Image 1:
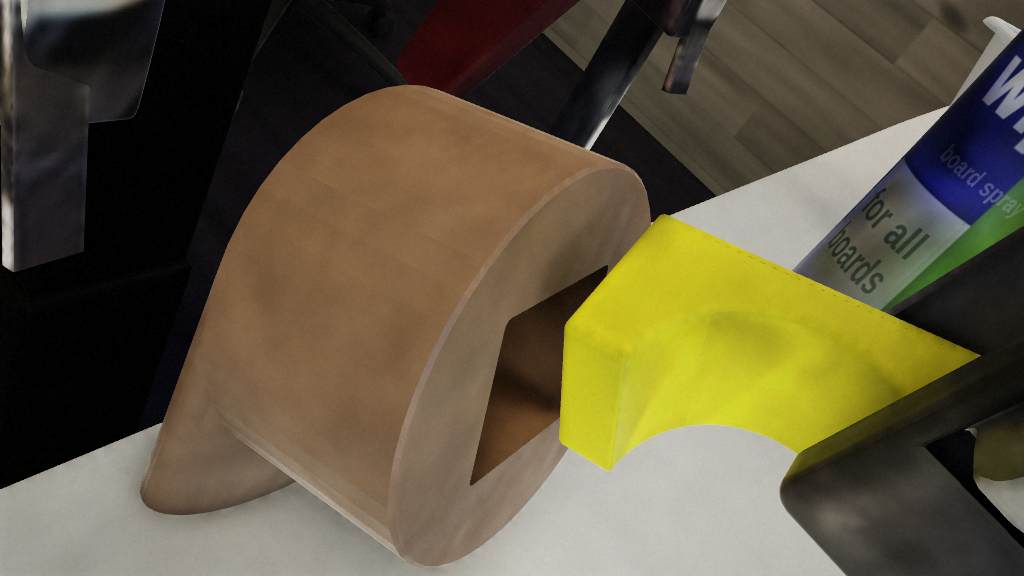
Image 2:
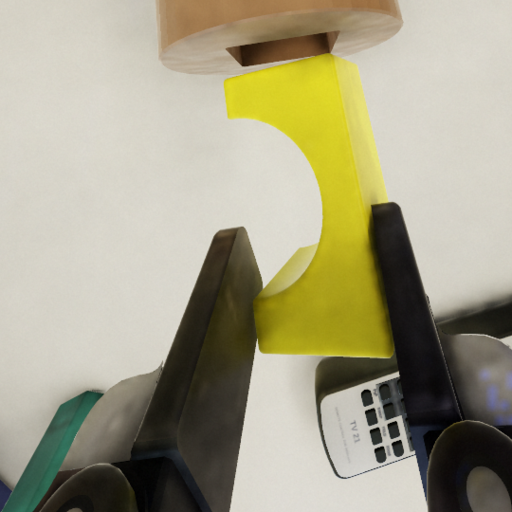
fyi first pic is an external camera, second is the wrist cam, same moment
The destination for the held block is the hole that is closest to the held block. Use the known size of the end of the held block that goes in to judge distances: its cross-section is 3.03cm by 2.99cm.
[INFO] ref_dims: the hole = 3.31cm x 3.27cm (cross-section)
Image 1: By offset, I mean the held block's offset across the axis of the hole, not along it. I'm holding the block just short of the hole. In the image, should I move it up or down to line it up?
down
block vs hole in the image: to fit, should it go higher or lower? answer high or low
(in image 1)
low
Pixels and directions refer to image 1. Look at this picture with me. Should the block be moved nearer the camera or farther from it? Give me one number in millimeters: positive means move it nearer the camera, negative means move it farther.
-5.0 mm
